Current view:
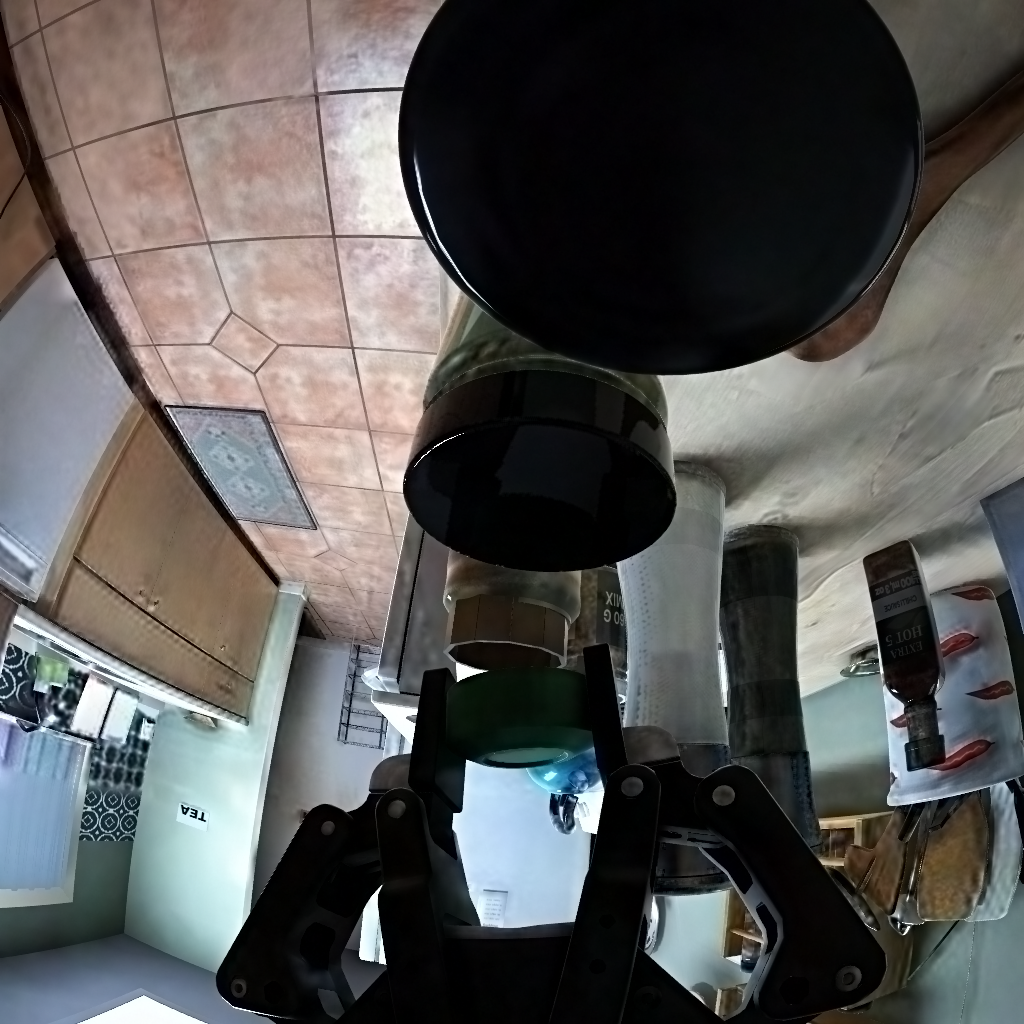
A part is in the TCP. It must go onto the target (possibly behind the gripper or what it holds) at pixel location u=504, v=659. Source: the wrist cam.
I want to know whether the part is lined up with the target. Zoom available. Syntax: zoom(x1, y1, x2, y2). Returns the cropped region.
zoom(370, 570, 650, 850)
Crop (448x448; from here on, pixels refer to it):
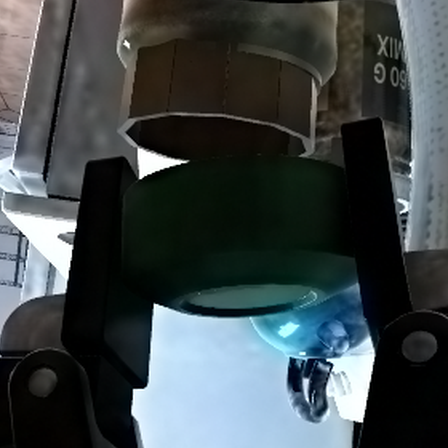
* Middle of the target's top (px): (215, 143)
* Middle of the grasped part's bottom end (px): (241, 198)
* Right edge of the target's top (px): (313, 151)
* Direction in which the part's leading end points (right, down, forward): [-0.05, -0.77, 0.64]
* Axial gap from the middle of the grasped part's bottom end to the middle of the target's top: 1.02 cm
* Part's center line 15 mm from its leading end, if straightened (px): (234, 284)
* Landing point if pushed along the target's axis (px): (246, 142)

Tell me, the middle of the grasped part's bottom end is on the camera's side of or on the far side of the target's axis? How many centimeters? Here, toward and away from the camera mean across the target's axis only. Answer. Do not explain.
Camera's side, 0.20 cm

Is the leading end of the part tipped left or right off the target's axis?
Left

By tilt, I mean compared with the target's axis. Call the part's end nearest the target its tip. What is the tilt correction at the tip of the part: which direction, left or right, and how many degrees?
Right, 8°

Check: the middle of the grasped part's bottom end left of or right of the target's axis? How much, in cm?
Right, 0.54 cm

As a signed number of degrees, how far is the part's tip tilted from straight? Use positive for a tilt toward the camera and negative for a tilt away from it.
-8°
